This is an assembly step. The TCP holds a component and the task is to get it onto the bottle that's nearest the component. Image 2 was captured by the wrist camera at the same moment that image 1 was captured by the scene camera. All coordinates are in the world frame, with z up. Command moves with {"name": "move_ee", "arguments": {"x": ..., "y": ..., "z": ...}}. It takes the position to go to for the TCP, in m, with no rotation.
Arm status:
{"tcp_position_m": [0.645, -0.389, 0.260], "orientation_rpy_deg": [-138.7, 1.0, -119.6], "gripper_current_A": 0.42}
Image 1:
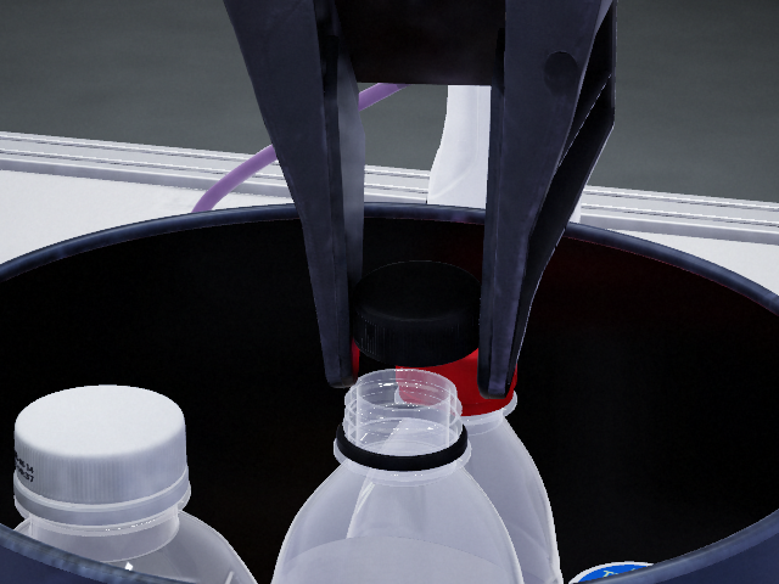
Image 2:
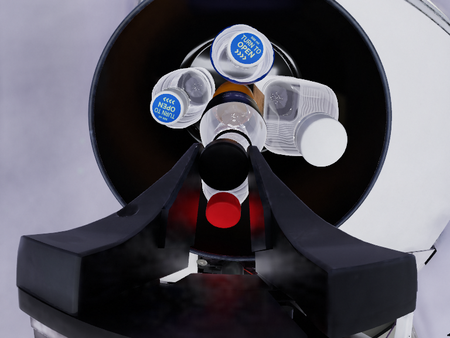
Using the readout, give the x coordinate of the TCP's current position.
0.645 m

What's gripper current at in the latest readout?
0.42 A

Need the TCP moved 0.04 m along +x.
{"name": "move_ee", "arguments": {"x": 0.685, "y": -0.389, "z": 0.260}}

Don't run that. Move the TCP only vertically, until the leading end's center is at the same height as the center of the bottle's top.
{"name": "move_ee", "arguments": {"x": 0.645, "y": -0.389, "z": 0.245}}
